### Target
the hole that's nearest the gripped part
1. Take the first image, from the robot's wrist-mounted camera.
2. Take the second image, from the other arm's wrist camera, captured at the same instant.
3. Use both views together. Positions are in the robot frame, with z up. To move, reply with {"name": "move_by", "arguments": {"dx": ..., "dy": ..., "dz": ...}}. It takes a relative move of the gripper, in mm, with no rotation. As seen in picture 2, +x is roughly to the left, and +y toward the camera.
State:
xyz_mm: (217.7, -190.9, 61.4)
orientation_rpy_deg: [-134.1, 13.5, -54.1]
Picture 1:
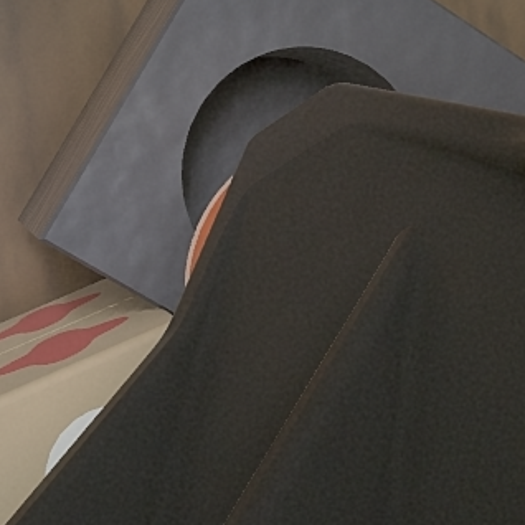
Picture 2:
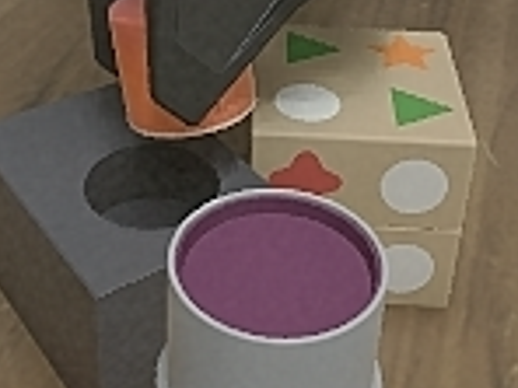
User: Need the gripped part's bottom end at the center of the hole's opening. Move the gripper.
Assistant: {"name": "move_by", "arguments": {"dx": 7.2, "dy": 8.3, "dz": -14.4}}
